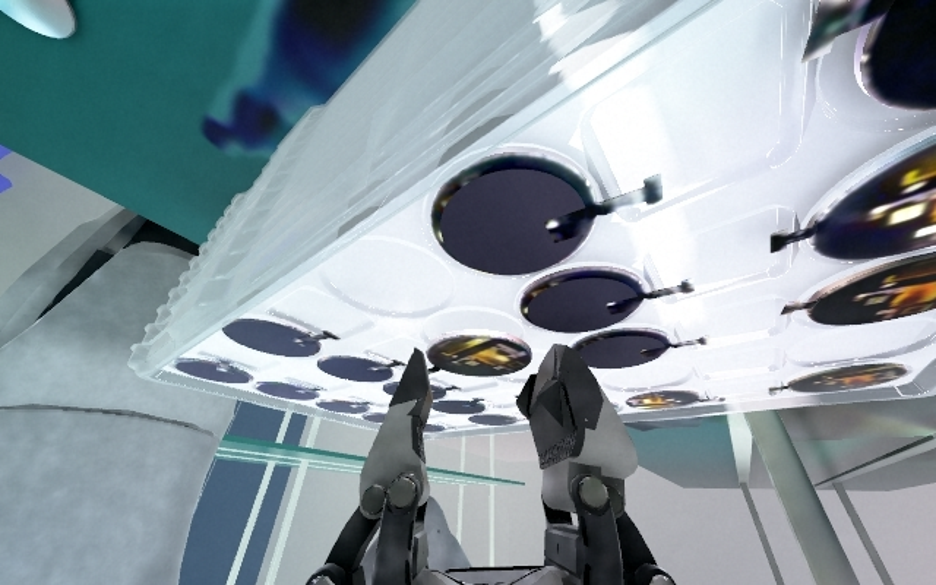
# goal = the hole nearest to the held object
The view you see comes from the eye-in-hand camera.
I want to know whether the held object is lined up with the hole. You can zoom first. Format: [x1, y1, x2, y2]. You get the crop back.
[380, 250, 570, 440]
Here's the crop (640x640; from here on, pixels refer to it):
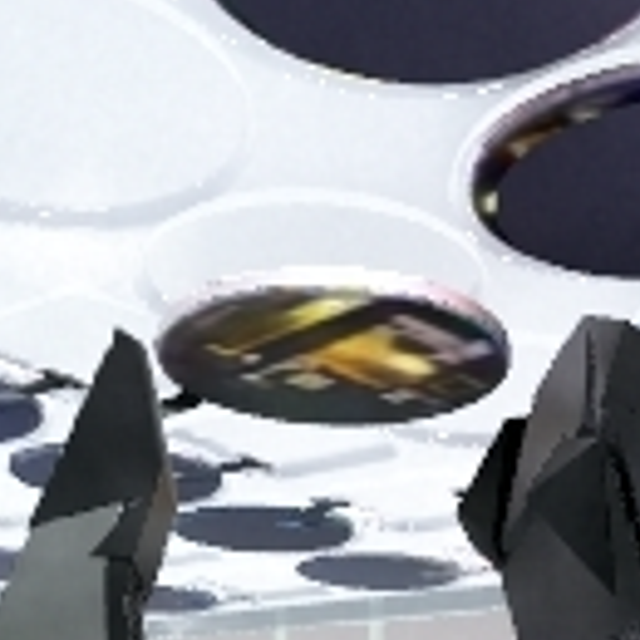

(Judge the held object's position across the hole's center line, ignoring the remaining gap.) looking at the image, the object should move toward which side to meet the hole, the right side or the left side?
the left side

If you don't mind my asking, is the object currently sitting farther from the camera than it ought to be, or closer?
closer

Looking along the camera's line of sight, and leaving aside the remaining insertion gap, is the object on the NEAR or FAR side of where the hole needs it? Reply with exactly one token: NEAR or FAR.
NEAR

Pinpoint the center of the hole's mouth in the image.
[310, 292]

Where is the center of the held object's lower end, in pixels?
[331, 345]

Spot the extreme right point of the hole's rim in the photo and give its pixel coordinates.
[486, 299]

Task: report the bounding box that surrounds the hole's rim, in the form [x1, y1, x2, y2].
[135, 204, 487, 360]

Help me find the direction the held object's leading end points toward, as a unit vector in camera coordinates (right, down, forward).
[0.04, -0.83, 0.56]

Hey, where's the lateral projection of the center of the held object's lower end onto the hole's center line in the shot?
[307, 361]

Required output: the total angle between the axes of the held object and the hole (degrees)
0°
